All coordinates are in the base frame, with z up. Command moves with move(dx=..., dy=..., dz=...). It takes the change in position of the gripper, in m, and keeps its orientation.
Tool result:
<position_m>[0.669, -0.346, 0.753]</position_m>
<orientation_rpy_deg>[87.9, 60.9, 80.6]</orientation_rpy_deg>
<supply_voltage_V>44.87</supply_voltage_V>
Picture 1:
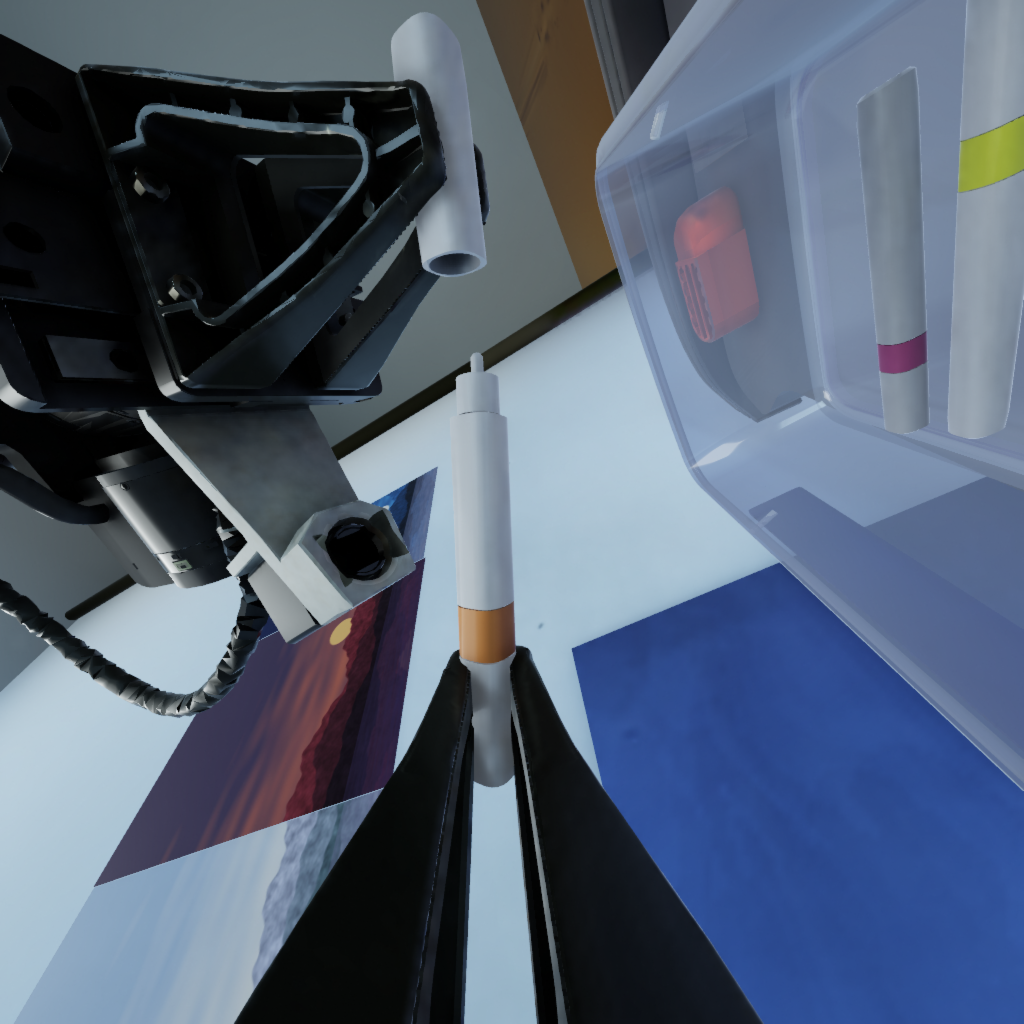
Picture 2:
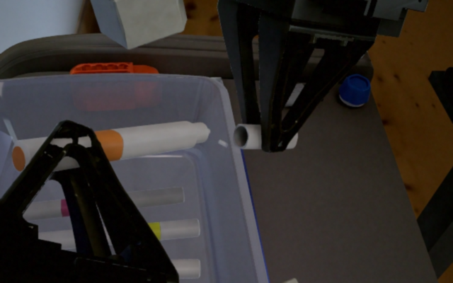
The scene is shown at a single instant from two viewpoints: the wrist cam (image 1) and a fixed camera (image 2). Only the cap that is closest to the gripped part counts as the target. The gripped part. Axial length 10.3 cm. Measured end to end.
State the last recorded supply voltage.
44.87 V
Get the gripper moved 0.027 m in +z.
move(dx=0.000, dy=0.000, dz=0.027)
